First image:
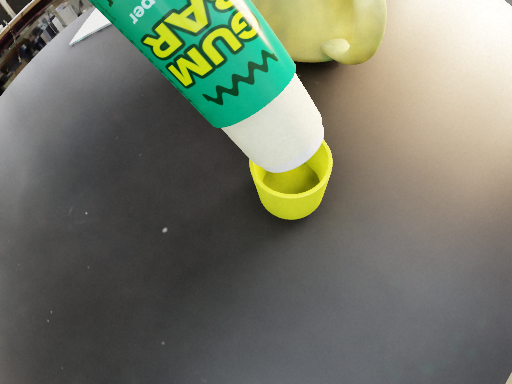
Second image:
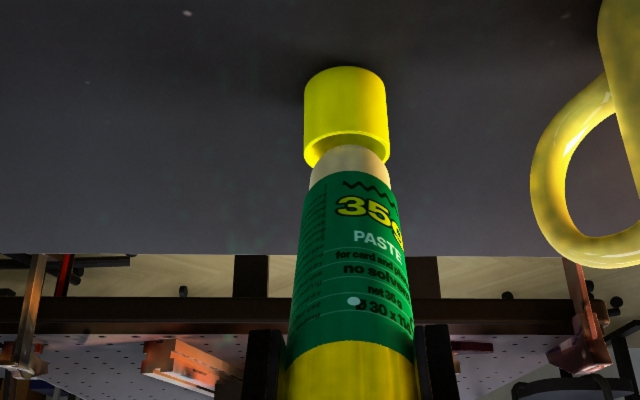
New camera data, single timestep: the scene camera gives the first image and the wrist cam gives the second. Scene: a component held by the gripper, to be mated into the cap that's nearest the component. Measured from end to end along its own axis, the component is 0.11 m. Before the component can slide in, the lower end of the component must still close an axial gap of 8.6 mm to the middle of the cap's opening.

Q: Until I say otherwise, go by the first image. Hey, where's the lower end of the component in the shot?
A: (291, 144)
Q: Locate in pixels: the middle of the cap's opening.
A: (290, 158)
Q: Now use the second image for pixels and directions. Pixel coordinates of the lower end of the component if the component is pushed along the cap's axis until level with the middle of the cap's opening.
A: (348, 154)
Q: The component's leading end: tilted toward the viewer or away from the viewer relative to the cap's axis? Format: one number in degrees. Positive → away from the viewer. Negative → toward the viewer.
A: 32
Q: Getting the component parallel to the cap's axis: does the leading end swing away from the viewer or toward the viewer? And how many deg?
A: toward, 32°
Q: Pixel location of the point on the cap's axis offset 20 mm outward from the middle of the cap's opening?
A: (348, 205)
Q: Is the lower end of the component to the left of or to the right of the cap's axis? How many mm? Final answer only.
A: right, 0.7 mm
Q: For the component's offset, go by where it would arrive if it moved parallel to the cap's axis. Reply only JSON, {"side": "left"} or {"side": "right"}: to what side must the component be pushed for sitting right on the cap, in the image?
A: {"side": "left"}
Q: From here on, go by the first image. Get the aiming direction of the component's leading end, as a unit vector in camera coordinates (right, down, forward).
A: [0.56, 0.55, 0.62]
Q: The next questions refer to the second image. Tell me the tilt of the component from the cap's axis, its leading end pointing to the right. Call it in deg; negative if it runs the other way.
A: 1
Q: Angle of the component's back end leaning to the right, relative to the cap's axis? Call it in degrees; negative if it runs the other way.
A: -1
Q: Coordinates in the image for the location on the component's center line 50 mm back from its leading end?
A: (350, 263)
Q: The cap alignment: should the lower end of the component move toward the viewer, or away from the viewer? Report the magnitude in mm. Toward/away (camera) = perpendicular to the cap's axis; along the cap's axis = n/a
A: away, 0.2 mm
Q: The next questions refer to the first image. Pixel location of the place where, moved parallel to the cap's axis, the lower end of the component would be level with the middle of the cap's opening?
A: (291, 157)
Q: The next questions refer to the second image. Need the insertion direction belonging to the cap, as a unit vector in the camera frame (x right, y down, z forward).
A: [-0.01, -0.89, 0.45]
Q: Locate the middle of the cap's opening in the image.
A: (346, 154)
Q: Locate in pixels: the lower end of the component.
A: (349, 175)
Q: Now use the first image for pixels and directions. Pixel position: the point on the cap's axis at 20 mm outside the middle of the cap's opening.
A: (290, 125)
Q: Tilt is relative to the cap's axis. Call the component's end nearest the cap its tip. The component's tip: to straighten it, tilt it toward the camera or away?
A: Away, by 16°.
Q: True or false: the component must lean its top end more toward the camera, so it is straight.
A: True
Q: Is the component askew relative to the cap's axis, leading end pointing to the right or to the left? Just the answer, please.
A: right
